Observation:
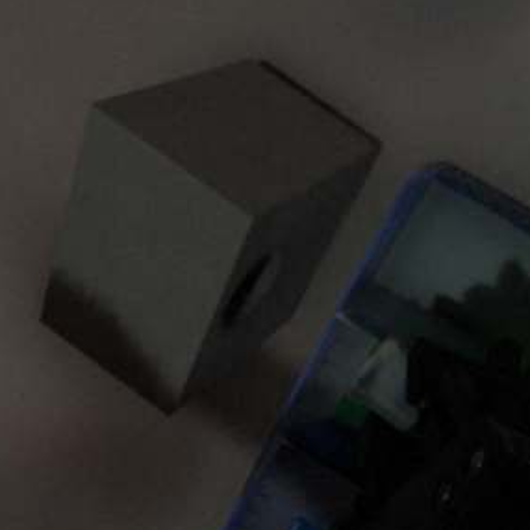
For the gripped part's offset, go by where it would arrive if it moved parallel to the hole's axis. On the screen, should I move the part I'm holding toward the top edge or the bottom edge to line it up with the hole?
bottom
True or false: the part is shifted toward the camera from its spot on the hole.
False
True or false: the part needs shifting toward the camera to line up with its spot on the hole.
True
